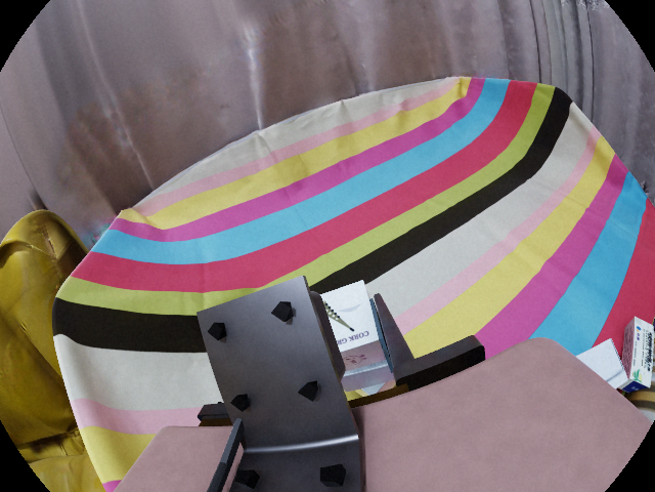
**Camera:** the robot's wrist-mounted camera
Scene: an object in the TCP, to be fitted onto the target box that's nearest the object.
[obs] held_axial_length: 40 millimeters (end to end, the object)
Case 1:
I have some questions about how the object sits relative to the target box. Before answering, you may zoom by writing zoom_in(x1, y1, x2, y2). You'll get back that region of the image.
zoom_in(280, 270, 400, 390)
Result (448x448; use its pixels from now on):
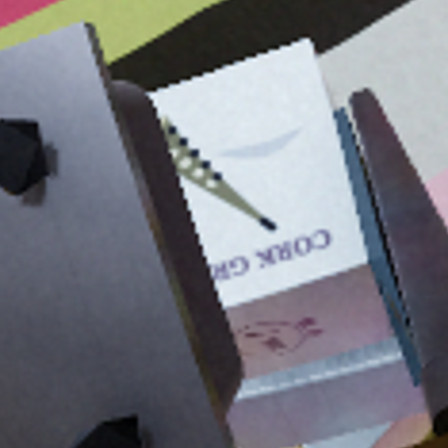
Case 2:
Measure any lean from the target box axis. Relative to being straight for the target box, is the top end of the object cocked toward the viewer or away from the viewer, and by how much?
Toward the viewer, 7°
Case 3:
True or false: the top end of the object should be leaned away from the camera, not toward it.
True
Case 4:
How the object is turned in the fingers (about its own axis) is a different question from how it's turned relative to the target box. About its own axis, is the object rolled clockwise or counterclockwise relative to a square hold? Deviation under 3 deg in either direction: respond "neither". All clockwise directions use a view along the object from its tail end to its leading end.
neither
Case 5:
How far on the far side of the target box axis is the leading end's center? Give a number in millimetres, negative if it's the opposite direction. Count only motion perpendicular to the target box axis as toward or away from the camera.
0
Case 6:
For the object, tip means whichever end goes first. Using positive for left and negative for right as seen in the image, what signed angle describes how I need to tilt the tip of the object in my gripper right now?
6°
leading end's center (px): (281, 267)
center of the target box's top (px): (288, 276)
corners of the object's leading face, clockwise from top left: (164, 207), (354, 144), (413, 330), (199, 394)
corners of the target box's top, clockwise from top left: (173, 207), (363, 156), (421, 352), (200, 407)
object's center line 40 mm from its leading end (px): (215, 178)
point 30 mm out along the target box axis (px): (254, 193)
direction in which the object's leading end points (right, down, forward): [0.33, 0.63, 0.70]
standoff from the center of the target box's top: 5 mm
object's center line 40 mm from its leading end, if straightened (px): (231, 143)
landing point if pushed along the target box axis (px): (286, 279)
